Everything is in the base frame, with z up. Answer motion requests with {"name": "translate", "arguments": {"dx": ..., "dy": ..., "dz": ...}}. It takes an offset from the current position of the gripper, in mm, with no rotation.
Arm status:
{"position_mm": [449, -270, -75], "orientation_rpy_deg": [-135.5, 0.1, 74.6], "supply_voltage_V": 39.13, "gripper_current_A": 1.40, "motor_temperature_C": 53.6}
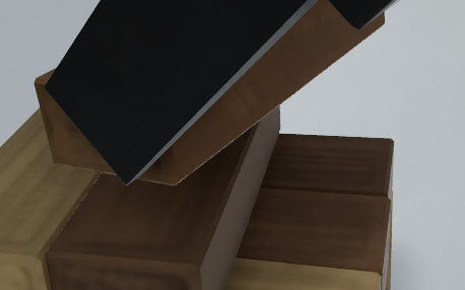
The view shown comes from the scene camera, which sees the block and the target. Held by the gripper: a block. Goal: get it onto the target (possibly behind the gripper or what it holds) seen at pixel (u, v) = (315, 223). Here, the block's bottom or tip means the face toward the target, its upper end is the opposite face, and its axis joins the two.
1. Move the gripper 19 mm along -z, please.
{"name": "translate", "arguments": {"dx": 0, "dy": 0, "dz": -19}}

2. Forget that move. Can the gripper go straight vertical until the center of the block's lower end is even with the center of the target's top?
{"name": "translate", "arguments": {"dx": 0, "dy": 0, "dz": -22}}
